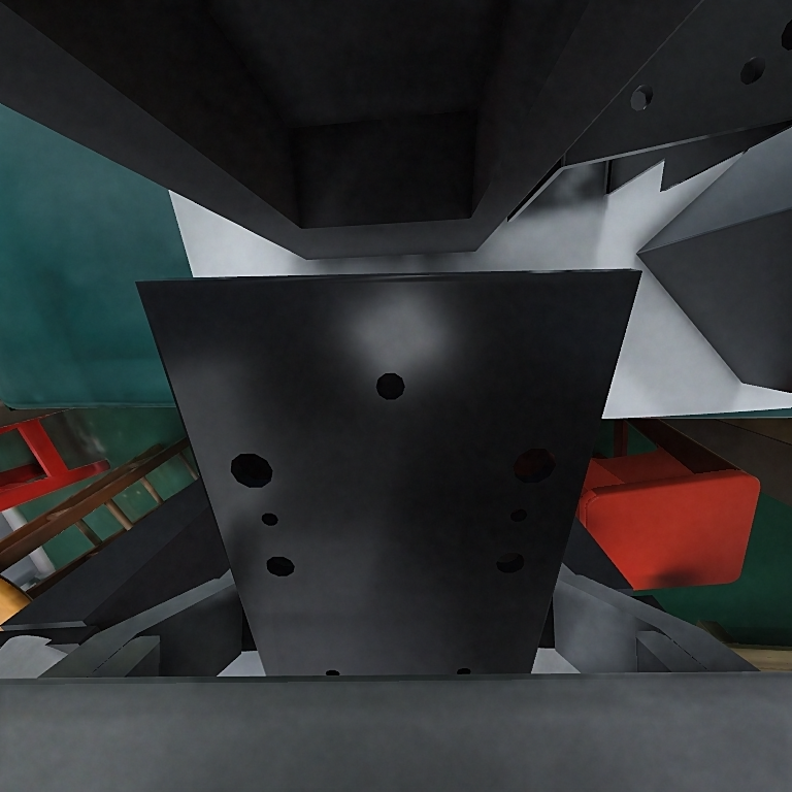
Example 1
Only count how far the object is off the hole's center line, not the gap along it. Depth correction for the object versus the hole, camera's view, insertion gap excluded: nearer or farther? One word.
farther

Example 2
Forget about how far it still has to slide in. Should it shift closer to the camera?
No

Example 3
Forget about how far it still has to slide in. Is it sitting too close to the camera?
Yes

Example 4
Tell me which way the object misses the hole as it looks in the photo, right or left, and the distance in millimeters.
Right, 6.1 millimeters

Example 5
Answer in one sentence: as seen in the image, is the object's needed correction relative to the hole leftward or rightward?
Its needed correction is leftward.

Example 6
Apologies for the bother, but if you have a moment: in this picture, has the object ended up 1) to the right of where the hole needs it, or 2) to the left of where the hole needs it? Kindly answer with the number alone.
1
